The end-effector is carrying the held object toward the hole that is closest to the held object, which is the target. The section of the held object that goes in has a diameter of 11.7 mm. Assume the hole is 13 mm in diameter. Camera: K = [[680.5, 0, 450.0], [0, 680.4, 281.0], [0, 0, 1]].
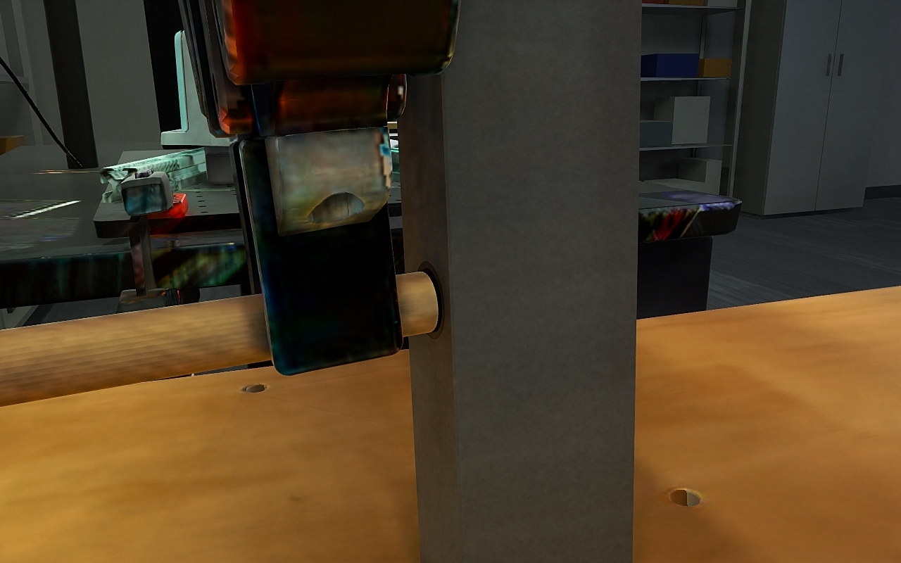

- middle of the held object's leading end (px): [428, 301]
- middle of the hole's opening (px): [429, 300]
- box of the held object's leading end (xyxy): [418, 271, 439, 331]
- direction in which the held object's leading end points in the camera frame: [0.92, -0.14, 0.36]
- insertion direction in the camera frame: [0.92, -0.12, 0.38]
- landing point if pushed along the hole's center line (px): [441, 299]
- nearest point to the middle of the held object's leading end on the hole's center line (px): [417, 302]
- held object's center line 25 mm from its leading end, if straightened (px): [295, 319]
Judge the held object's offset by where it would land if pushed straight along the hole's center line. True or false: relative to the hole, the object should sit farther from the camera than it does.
True
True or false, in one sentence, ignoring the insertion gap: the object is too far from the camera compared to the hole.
False, it is not too far from the camera.
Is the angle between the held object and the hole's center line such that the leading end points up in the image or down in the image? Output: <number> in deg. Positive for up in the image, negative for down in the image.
1.2
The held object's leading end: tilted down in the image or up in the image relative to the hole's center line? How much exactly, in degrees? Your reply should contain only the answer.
1.2 deg up
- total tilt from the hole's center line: 2.0 deg
